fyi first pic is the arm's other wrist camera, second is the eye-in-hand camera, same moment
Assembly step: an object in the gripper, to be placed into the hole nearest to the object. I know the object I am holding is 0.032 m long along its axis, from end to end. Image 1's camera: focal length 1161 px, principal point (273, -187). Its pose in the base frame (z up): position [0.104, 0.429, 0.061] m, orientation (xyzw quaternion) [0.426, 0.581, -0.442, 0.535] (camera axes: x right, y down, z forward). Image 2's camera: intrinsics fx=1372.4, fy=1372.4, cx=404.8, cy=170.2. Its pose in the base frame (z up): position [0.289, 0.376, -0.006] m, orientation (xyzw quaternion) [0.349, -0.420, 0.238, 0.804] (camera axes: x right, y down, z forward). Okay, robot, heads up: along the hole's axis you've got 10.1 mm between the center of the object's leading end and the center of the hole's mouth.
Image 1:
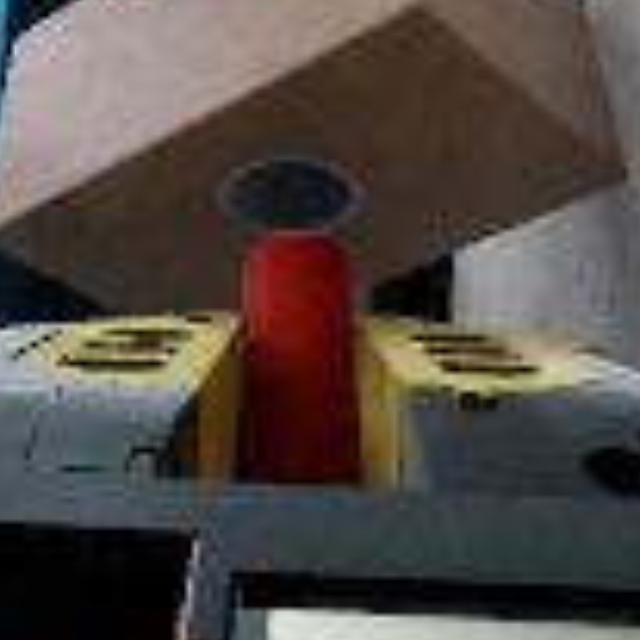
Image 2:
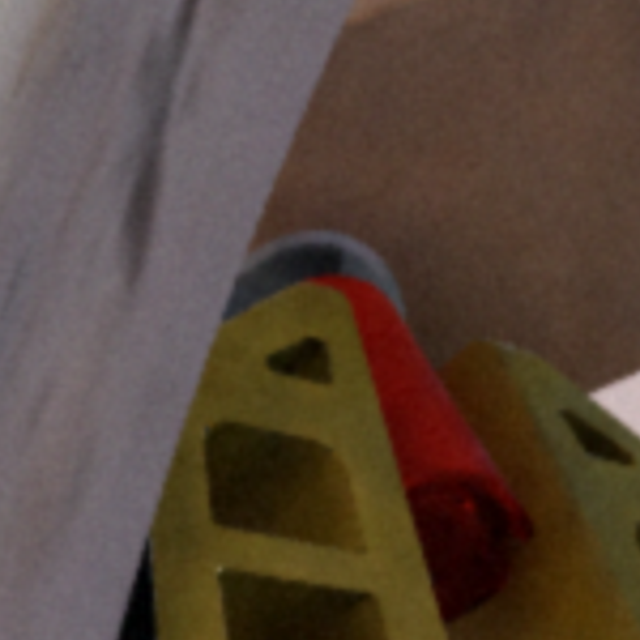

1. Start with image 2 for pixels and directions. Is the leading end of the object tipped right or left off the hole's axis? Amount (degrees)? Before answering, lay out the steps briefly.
Leading end at (324, 346)
30 mm back along its center line: (420, 538)
If it were straight, that would be at (425, 505)
The difference has a component of 4.7 px left
At about 12.53 px/mm, that's 4.7 / 12.53 = 0.4 mm
Its back end leans asin(0.4 / 30) = 1° that way, so its leading end points right
=> 1° right
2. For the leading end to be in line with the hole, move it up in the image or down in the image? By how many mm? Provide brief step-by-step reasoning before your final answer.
Leading end at (324, 346), hole at (306, 324)
Gap along the axis ≈ 10.1 mm
Pushed straight in, it lands at (299, 306)
Its miss has a component of 18.9 px up in the image
Scale that way ≈ 8.92 px/mm
Offset = 18.9 / 8.92 = 2.1 mm
=> 2.1 mm down
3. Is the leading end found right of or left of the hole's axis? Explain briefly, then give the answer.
Leading end at (324, 346), hole at (306, 324)
Gap along the axis ≈ 10.1 mm
Pushed straight in, it lands at (299, 306)
Its miss has a component of 7.4 px left
Scale that way ≈ 9.5 px/mm
Offset = 7.4 / 9.5 = 0.8 mm
=> Left
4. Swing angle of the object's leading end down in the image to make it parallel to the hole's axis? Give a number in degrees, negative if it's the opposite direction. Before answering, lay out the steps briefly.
Leading end at (324, 346)
30 mm back along its center line: (420, 538)
If it were straight, that would be at (425, 505)
The difference has a component of 32.6 px down in the image
At about 11.4 px/mm, that's 32.6 / 11.4 = 2.9 mm
Its back end leans asin(2.9 / 30) = 6° that way, so its leading end points up in the image
=> +6
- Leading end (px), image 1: (301, 267)
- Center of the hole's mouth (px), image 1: (289, 197)
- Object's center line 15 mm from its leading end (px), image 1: (299, 369)
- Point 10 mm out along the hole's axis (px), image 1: (289, 260)
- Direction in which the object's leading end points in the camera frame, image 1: [0.04, -0.57, 0.82]
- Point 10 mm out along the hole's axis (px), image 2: (332, 365)
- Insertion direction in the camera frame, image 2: [-0.31, -0.29, 0.91]
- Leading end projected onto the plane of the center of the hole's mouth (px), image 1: (300, 203)
